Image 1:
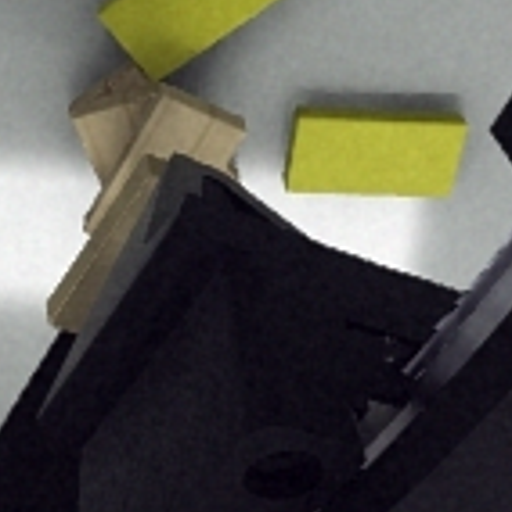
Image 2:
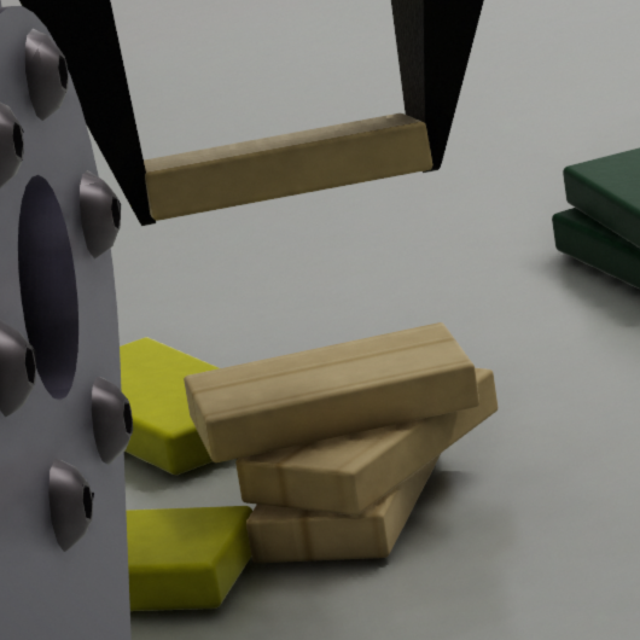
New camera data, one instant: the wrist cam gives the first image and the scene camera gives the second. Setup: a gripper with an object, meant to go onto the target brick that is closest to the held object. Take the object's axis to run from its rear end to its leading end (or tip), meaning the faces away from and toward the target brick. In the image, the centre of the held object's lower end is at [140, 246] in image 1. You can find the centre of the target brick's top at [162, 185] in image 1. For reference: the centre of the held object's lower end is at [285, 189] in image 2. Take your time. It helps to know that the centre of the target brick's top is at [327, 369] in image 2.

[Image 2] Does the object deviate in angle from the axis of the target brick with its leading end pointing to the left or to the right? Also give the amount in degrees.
1° right
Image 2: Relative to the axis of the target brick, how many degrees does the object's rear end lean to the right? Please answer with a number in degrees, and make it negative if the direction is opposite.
-1
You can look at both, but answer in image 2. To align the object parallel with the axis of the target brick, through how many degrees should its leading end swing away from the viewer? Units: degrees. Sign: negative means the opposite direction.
+12
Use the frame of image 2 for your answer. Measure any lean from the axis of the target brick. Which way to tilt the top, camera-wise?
Toward the camera.
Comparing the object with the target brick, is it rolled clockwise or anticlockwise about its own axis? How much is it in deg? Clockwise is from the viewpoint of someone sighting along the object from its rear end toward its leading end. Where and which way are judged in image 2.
2° clockwise
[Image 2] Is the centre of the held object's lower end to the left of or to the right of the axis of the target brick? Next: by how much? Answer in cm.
0.18 cm left
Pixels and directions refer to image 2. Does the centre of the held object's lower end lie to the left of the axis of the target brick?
yes
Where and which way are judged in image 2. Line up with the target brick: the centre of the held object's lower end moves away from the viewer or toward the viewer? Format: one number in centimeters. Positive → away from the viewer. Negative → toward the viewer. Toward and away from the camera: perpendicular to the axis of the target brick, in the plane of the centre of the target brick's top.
+0.64
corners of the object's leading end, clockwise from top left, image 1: [144, 150], [241, 183], [136, 326], [44, 302]
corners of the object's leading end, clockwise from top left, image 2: [141, 208], [411, 158], [434, 169], [154, 221]
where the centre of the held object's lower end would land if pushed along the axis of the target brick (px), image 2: [317, 386]
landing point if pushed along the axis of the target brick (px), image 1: [143, 165]
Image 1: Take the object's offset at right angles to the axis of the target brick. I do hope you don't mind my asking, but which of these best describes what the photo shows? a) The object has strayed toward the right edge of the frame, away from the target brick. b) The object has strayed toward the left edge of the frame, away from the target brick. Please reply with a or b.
b
